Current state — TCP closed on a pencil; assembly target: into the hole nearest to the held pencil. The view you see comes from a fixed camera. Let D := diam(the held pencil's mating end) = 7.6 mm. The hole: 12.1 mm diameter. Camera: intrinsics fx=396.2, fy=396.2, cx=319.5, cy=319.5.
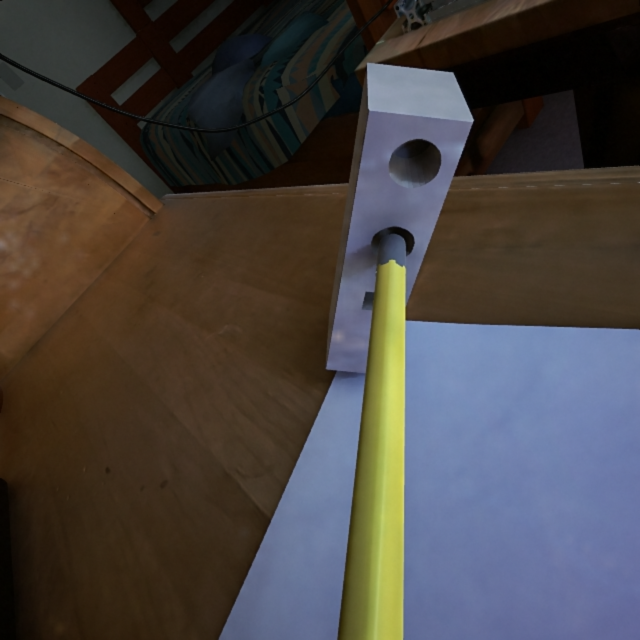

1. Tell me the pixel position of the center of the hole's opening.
[392, 244]
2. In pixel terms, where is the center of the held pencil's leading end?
[392, 244]
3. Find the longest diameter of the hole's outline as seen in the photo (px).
44
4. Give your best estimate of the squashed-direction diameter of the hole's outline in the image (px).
34
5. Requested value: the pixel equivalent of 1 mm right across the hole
3.7
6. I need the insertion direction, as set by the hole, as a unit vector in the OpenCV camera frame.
[0.07, -0.76, 0.65]
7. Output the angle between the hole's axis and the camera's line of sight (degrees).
39
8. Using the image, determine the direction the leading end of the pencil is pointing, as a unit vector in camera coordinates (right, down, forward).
[0.17, -0.64, 0.75]
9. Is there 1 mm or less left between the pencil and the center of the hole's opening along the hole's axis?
yes
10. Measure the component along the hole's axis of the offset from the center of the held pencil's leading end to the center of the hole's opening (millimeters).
1
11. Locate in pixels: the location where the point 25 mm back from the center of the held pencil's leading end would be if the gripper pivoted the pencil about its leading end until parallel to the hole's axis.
[397, 312]
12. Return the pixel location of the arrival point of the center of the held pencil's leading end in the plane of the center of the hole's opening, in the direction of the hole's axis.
[392, 243]
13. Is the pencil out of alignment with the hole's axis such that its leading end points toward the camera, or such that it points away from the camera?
away
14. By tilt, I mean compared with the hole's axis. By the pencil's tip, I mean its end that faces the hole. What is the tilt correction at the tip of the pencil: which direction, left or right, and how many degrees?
Left, 4°
